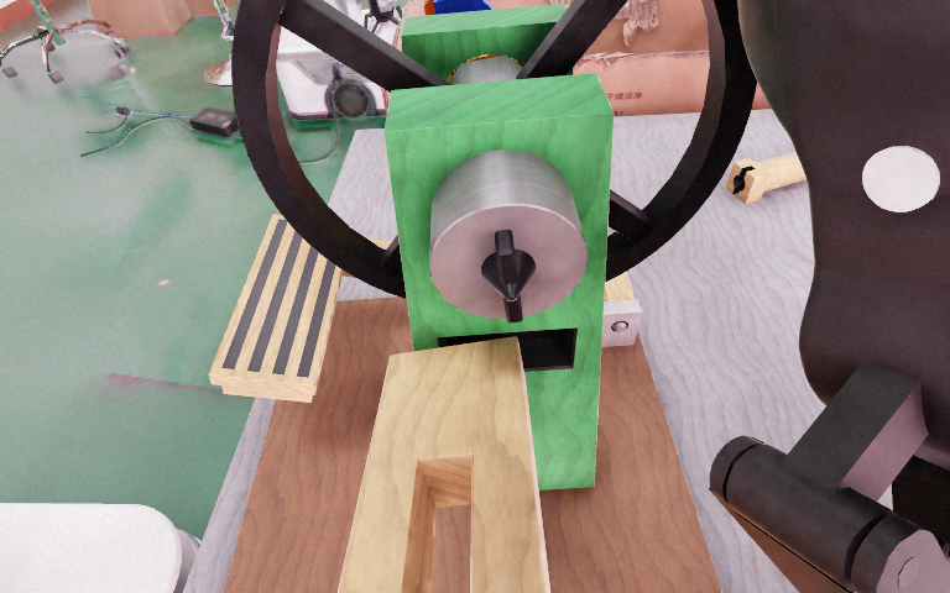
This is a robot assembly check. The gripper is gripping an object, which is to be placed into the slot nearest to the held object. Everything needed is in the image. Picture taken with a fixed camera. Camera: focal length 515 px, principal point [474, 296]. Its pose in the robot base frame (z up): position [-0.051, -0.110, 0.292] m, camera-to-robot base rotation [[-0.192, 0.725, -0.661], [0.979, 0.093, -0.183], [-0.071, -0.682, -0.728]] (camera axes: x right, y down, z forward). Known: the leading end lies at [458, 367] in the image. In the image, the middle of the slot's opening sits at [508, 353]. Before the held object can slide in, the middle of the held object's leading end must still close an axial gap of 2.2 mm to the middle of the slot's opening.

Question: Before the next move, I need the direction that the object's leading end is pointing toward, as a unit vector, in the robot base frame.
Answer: [-0.95, -0.20, -0.24]

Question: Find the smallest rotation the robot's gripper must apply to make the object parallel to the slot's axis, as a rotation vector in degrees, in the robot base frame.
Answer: [-3, 14, 1]

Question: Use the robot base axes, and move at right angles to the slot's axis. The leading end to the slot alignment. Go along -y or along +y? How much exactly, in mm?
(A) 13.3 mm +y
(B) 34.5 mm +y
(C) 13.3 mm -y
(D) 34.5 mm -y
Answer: A

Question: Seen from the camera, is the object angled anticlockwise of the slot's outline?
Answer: Yes

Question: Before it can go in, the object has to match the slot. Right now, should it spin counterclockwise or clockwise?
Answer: clockwise

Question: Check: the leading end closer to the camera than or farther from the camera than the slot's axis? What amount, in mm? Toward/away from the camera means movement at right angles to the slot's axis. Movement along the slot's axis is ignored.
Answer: Farther, 1.8 mm

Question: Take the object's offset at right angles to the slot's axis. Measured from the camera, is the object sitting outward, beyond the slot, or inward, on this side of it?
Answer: Outward

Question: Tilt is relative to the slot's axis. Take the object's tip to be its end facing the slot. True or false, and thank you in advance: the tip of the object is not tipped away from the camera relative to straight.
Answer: False

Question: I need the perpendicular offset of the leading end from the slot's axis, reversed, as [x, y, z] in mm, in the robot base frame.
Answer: [-3.0, 13.3, 1.4]

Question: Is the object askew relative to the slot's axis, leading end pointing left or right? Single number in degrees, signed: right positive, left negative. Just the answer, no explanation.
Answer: +1

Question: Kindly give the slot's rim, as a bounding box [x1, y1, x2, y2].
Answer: [440, 329, 576, 376]

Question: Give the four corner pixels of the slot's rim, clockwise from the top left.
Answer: [440, 338], [576, 329], [571, 367], [447, 376]

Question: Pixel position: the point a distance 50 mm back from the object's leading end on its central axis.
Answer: [450, 543]

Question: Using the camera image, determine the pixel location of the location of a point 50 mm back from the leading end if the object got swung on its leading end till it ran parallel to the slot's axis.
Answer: [461, 571]

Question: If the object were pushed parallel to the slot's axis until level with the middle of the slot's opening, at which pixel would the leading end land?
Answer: [458, 360]

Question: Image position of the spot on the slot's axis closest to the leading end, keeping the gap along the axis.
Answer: [509, 360]
